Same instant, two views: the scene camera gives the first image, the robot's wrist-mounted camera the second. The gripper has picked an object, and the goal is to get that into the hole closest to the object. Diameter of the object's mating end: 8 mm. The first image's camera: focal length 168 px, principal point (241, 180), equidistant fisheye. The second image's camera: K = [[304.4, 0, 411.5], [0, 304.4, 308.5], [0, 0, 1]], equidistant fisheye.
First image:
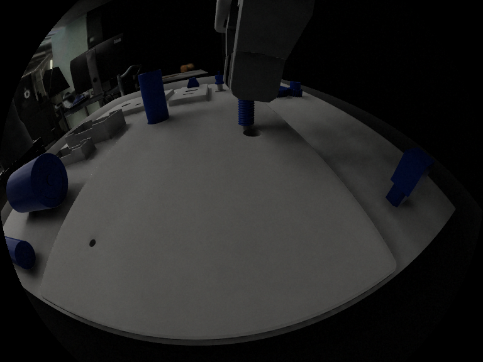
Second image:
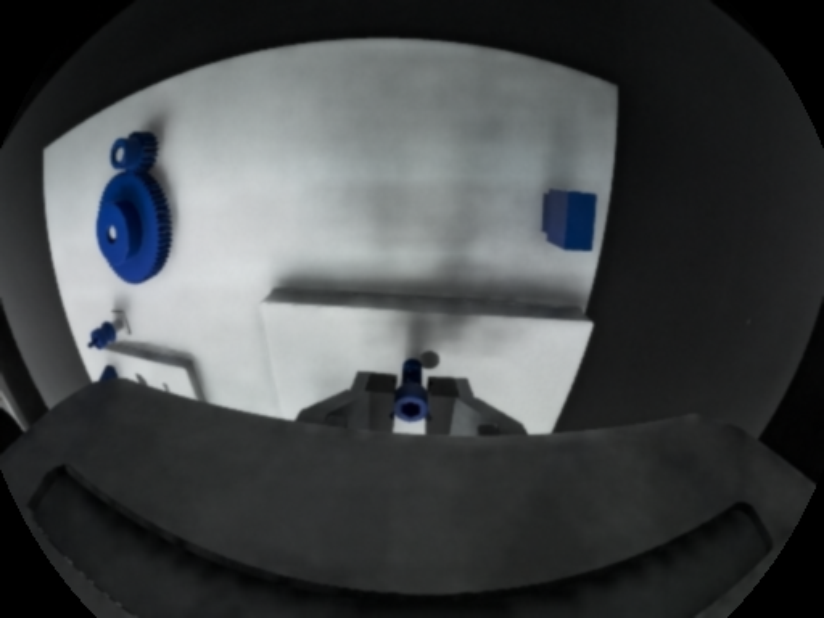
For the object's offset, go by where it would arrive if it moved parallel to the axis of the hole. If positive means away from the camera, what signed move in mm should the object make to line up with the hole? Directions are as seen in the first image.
-6.7 mm

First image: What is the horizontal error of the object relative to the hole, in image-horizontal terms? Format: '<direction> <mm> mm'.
left 3.2 mm

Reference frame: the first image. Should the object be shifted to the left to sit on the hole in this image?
No

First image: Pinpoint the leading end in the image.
(246, 123)

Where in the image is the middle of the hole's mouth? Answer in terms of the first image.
(252, 132)

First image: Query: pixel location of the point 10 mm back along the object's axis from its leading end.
(246, 104)

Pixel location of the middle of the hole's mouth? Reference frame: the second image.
(429, 360)

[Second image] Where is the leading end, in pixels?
(412, 365)

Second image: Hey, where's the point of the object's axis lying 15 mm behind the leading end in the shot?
(411, 387)

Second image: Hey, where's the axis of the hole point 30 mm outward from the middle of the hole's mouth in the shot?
(432, 407)

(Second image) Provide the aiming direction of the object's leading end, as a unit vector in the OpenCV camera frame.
[0.02, -0.39, 0.92]

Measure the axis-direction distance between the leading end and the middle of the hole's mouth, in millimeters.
2.1 mm

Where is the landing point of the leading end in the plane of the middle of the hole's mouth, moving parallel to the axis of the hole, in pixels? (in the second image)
(412, 362)

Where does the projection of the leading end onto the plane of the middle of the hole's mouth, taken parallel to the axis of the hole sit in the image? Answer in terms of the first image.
(246, 127)
